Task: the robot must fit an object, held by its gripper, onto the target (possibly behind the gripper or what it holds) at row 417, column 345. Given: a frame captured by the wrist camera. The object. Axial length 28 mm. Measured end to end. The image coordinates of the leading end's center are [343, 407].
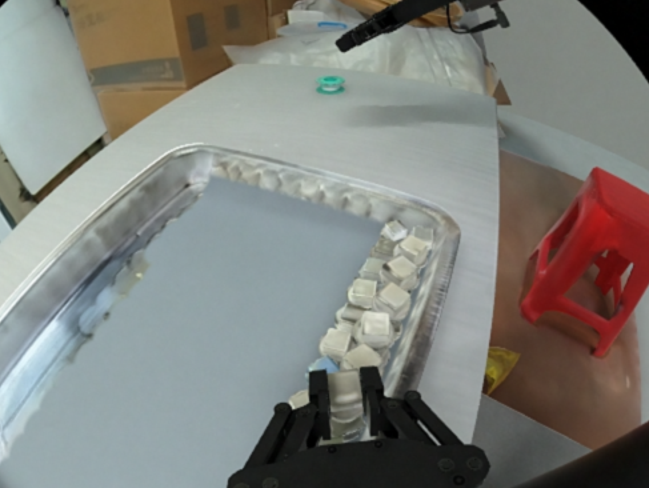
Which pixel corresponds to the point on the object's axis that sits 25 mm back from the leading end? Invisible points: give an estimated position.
[344, 389]
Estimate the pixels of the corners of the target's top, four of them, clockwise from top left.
[323, 407], [354, 397], [367, 426], [335, 437]
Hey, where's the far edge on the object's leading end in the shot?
[345, 391]
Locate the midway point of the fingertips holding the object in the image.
[343, 375]
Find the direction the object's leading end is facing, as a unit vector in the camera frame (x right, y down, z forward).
[0.04, 0.62, 0.78]
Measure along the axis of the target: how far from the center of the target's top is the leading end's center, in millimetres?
Hard to tell from this far: roughly 6 to 29 mm. A closer look would help.
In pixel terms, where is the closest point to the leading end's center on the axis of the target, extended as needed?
[347, 403]
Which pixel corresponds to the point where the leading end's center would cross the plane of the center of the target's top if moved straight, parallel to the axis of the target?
[341, 420]
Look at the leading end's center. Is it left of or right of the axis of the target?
Left
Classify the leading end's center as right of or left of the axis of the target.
Left
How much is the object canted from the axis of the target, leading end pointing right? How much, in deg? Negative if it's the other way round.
1
